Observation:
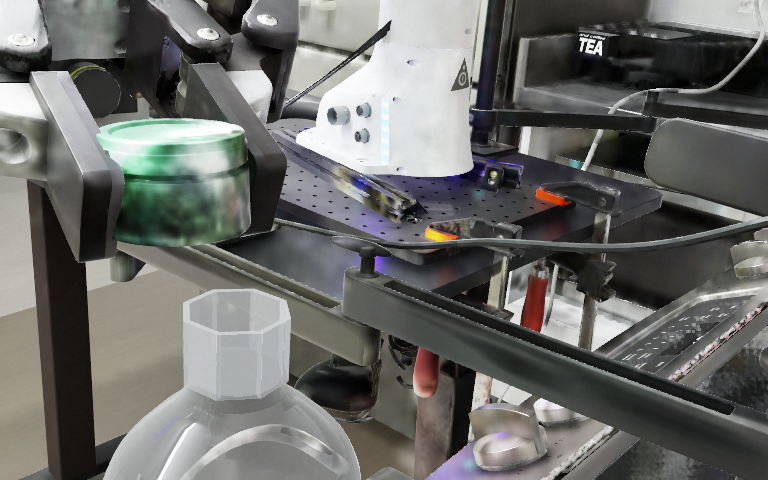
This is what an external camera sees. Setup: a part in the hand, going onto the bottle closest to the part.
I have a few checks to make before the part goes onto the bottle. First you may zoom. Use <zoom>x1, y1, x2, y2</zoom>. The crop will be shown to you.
<zoom>0, 10, 450, 460</zoom>
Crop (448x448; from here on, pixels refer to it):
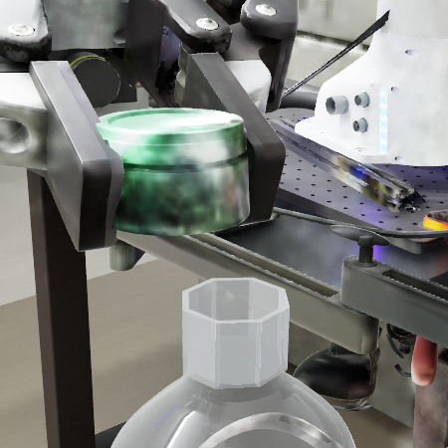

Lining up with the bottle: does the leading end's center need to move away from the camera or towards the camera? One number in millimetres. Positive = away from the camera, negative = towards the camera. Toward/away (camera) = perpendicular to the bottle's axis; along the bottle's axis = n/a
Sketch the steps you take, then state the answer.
Leading end at (175, 214), bottle at (235, 298)
Gap along the axis ≈ 22.7 mm
Pushed straight on, it lands at (176, 312)
Its miss has a component of 12.3 px towards the camera
Scale that way ≈ 1.98 px/mm
Offset = 12.3 / 1.98 = 6.2 mm
Final answer: 6.2

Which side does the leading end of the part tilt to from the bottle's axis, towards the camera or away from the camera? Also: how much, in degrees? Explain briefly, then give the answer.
Leading end at (175, 214)
10 mm back along its center line: (173, 167)
If it were straight, that would be at (174, 168)
The difference has a component of 1.0 px away from the camera
At about 1.45 px/mm, that's 1.0 / 1.45 = 0.7 mm
Its upper end leans asin(0.7 / 10) = 4° that way, so its leading end points towards the camera
Final answer: Towards, 4 degrees

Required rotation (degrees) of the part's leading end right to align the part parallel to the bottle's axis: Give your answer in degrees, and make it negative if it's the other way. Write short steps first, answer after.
Leading end at (175, 214)
10 mm back along its center line: (173, 167)
If it were straight, that would be at (174, 168)
The difference has a component of 1.5 px left
At about 5.03 px/mm, that's 1.5 / 5.03 = 0.3 mm
Its upper end leans asin(0.3 / 10) = 2° that way, so its leading end points right
Final answer: -2
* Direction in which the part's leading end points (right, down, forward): [-0.03, 0.96, 0.29]
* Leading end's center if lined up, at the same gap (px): (236, 204)
